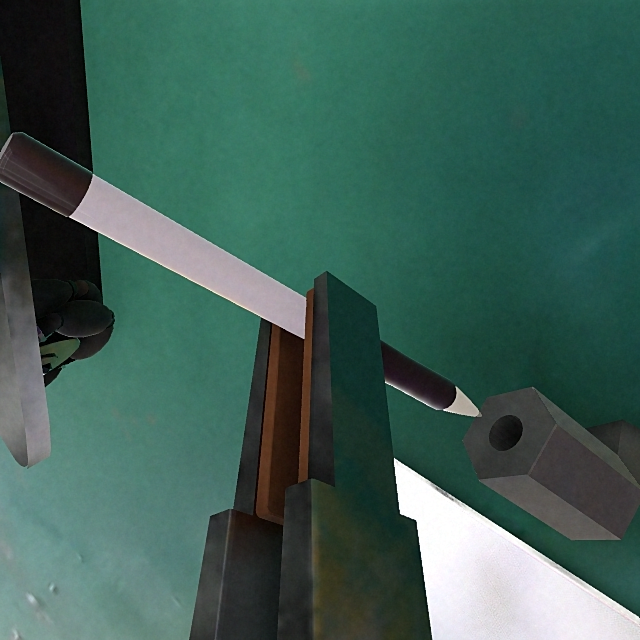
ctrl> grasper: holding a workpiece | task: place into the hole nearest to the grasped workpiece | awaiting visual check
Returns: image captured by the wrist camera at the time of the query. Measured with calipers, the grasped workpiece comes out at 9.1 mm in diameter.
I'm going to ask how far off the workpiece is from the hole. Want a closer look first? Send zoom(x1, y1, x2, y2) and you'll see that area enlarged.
zoom(400, 340, 540, 480)
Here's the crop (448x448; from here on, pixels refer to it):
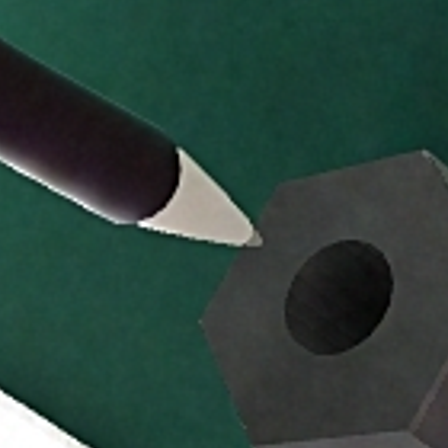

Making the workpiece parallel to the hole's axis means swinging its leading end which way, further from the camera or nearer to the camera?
Nearer

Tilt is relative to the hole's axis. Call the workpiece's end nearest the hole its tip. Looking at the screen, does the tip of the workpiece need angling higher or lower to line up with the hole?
Lower

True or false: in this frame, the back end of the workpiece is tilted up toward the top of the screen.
False

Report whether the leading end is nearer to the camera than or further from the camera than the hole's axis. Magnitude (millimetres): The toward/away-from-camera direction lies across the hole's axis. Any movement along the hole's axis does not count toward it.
Nearer, 0.2 mm

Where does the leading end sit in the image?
(259, 242)

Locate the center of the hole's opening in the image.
(337, 296)

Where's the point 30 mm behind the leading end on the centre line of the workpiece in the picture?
(73, 140)

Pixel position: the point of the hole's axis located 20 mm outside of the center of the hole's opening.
(207, 202)

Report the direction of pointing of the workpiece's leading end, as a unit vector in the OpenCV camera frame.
[0.70, 0.39, 0.60]

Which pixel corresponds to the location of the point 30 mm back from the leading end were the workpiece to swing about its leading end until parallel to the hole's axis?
(45, 87)

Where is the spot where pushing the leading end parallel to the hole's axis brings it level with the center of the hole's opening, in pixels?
(337, 298)
